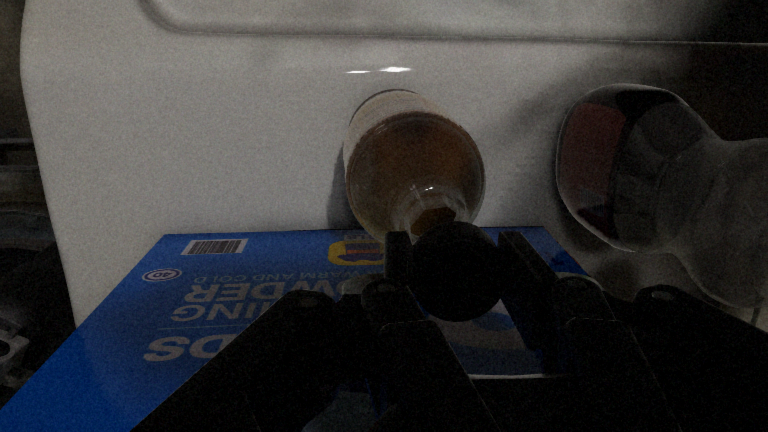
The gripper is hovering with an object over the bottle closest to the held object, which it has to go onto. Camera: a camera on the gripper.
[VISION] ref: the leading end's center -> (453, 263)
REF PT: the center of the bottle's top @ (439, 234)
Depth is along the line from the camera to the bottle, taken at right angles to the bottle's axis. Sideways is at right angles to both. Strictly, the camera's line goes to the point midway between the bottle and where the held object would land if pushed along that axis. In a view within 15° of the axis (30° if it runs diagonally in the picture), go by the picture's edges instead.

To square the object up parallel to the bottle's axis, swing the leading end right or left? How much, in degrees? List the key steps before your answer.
Leading end at (453, 263)
10 mm back along its center line: (458, 277)
If it were straight, that would be at (459, 277)
The difference has a component of 0.0 px left
At about 3.25 px/mm, that's 0.0 / 3.25 = 0.0 mm
Its rear end leans asin(0.0 / 10) = 0° that way
=> 0 degrees

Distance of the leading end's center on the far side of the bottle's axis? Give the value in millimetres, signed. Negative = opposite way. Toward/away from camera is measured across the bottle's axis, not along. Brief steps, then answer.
Leading end at (453, 263), bottle at (439, 234)
Gap along the axis ≈ 21.4 mm
Pushed straight on, it lands at (441, 239)
Its miss has a component of 5.4 px to the far side
Scale that way ≈ 2.5 px/mm
Offset = 5.4 / 2.5 = 2.2 mm
=> +2.2

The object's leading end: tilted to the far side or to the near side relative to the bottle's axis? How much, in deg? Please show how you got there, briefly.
If it were straight, the object would be seen about 27° from end-on
It's seen about 26° from end-on
Its rear end leans 27 - 26 = 1° to the near side, so its leading end points to the far side
=> 1 degree to the far side
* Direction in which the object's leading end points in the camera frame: [-0.05, -0.32, 0.95]
